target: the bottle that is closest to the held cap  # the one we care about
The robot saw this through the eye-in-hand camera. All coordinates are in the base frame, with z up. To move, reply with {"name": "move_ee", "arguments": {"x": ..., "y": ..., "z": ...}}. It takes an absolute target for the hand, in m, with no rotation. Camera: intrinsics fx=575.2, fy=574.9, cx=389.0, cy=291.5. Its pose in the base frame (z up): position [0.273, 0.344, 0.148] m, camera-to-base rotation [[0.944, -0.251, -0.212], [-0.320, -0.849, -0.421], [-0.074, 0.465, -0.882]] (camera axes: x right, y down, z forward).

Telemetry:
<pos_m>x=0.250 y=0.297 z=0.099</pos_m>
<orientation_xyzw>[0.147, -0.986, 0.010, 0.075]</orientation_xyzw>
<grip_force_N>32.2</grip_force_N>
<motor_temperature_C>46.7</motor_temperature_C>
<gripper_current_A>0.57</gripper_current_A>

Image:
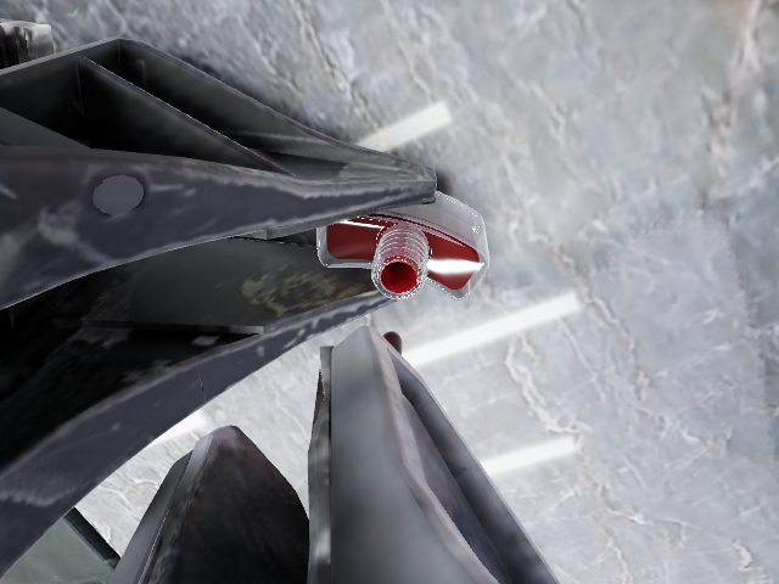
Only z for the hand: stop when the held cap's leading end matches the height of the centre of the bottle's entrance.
{"name": "move_ee", "arguments": {"x": 0.250, "y": 0.297, "z": 0.079}}
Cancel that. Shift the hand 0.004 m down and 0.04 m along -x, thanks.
{"name": "move_ee", "arguments": {"x": 0.210, "y": 0.297, "z": 0.095}}
